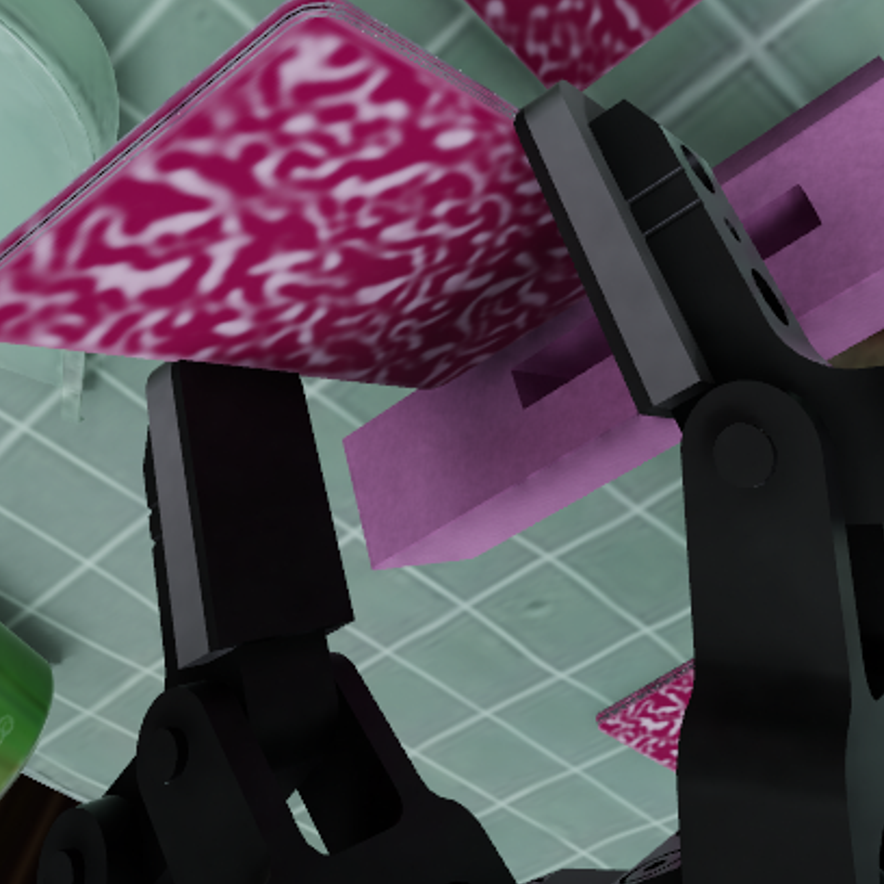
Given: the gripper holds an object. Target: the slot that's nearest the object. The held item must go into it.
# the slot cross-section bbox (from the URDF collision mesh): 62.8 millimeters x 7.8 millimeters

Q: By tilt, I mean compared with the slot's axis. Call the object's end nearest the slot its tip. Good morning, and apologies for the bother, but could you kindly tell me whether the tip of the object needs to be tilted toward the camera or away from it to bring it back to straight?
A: Toward

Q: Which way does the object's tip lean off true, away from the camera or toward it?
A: Away

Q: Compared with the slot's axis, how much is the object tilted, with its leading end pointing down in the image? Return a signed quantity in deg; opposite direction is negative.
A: 1

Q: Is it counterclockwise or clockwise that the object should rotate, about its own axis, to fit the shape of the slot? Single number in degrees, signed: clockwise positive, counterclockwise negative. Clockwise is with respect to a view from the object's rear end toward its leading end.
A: 0
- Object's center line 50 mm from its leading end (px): (367, 252)
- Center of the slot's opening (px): (653, 302)

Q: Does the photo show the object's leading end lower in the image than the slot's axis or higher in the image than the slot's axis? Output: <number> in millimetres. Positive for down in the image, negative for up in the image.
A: 5.4

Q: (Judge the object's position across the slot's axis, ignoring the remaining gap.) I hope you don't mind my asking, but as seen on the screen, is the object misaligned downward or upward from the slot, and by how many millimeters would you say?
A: Downward, 5.4 mm
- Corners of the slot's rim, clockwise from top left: (509, 370), (799, 183), (824, 223), (523, 409)
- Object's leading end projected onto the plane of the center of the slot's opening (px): (579, 313)
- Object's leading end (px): (558, 308)
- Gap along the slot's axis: 7.0 mm

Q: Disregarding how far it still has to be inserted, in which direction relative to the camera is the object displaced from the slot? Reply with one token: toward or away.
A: away

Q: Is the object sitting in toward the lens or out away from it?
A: out
